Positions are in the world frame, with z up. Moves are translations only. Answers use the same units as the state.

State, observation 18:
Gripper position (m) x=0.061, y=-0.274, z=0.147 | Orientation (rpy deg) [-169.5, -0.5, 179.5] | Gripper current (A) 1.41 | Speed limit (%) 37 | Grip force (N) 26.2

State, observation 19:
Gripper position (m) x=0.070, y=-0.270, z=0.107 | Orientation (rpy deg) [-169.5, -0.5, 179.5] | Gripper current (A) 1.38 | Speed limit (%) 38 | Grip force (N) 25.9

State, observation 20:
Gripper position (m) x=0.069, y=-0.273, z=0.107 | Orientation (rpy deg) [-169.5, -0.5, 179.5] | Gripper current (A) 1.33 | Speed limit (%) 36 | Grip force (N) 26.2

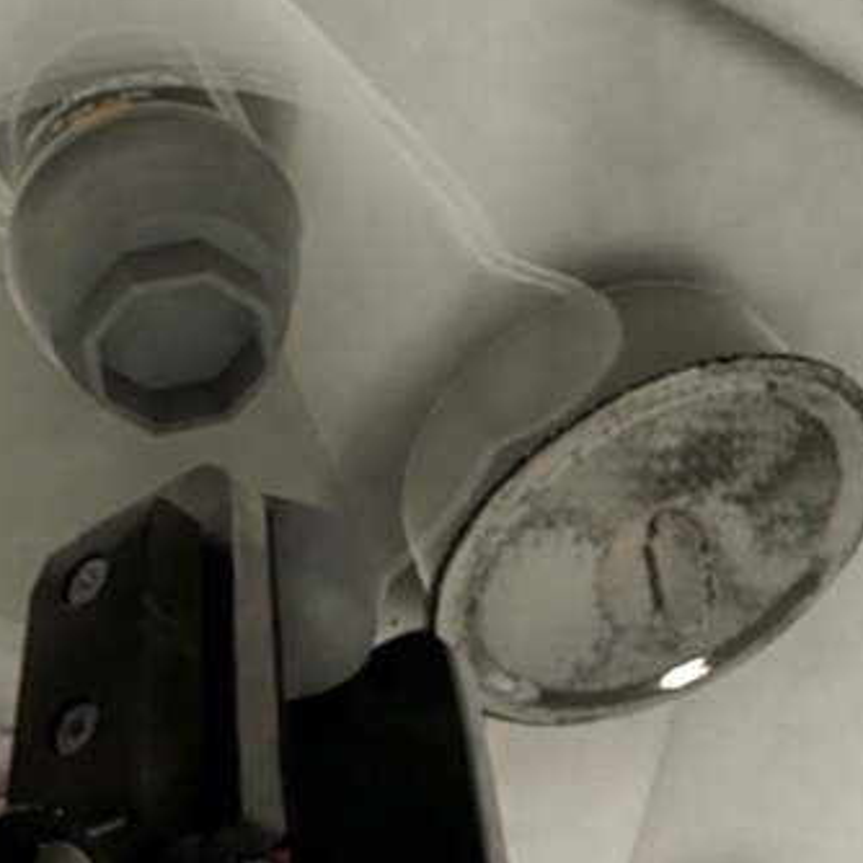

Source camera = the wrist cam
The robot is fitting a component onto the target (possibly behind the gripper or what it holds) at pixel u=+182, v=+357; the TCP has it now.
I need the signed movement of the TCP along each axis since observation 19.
x=-0.001, y=-0.003, z=0.000
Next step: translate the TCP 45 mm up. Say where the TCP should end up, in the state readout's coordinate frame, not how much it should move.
x=0.069, y=-0.273, z=0.152
